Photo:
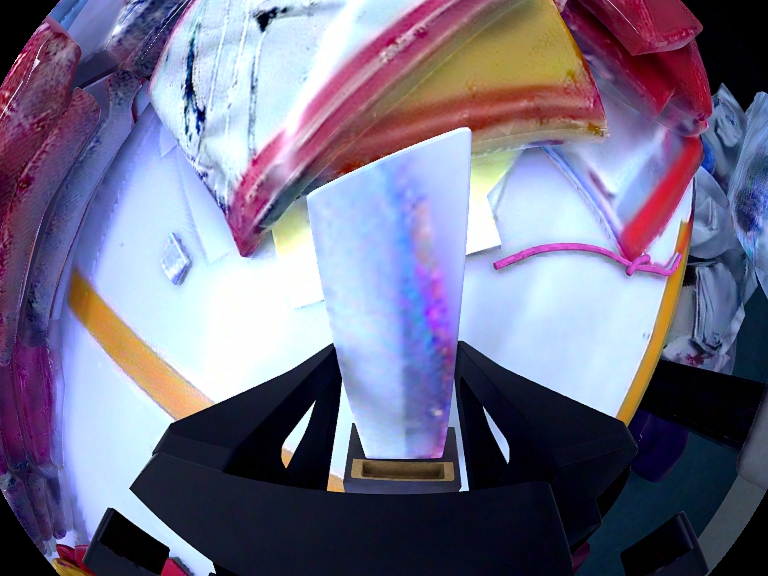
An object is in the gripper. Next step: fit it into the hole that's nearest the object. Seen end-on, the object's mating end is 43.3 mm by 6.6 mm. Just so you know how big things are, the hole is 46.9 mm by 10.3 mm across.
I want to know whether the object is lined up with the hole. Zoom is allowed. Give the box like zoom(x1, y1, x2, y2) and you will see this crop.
zoom(220, 150, 630, 560)
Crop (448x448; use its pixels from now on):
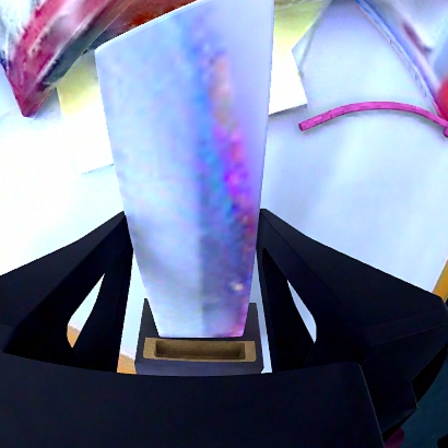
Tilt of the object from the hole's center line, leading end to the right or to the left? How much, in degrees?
right, 4°
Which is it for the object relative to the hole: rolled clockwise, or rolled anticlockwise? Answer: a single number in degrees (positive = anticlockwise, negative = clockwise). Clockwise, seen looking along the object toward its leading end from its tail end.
0
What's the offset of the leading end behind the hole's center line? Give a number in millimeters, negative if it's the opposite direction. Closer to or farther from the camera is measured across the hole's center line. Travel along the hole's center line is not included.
7
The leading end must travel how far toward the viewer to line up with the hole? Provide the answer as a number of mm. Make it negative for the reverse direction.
7
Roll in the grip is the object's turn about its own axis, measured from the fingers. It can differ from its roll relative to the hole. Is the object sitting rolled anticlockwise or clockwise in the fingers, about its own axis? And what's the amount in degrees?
0°
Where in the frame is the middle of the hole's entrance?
(200, 351)
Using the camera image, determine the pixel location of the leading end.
(200, 332)
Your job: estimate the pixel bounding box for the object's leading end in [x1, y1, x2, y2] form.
[158, 326, 242, 337]
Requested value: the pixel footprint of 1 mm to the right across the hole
1.9
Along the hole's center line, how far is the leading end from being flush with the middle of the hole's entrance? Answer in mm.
8 mm
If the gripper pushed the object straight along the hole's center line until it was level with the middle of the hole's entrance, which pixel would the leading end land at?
(199, 340)
